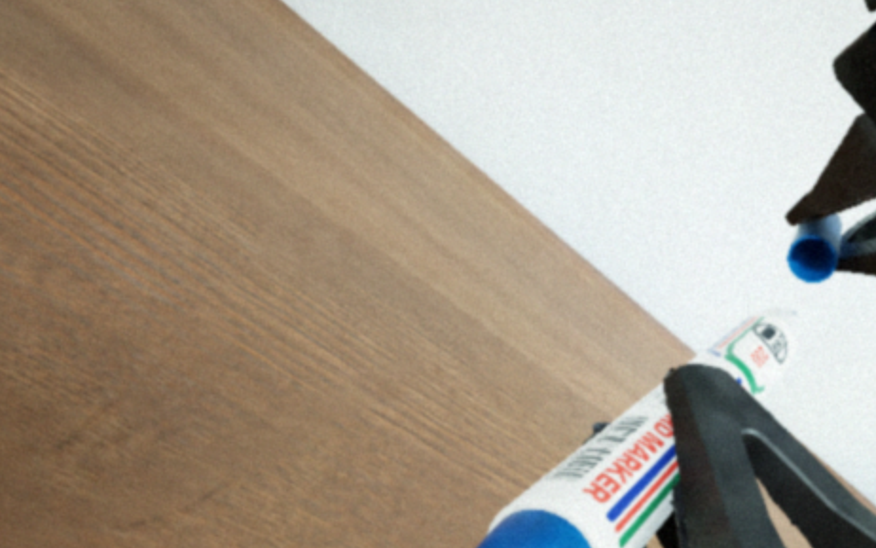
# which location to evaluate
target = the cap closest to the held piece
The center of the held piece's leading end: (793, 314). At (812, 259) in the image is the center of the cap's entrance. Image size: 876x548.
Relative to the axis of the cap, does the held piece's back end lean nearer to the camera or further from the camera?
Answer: nearer

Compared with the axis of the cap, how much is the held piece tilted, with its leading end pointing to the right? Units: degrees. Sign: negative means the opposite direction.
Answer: 9.8

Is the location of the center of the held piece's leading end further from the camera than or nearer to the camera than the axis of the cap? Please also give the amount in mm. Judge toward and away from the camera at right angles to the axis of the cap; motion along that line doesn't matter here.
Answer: further, 8.0 mm

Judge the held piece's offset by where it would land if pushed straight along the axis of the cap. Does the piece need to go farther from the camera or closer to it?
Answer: Closer to the camera, by 8.0 mm.
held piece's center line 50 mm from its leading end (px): (734, 373)
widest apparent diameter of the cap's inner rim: 45 px
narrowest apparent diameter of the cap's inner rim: 42 px
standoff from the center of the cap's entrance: 25.7 mm
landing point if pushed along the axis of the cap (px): (802, 282)
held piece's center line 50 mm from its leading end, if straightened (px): (767, 404)
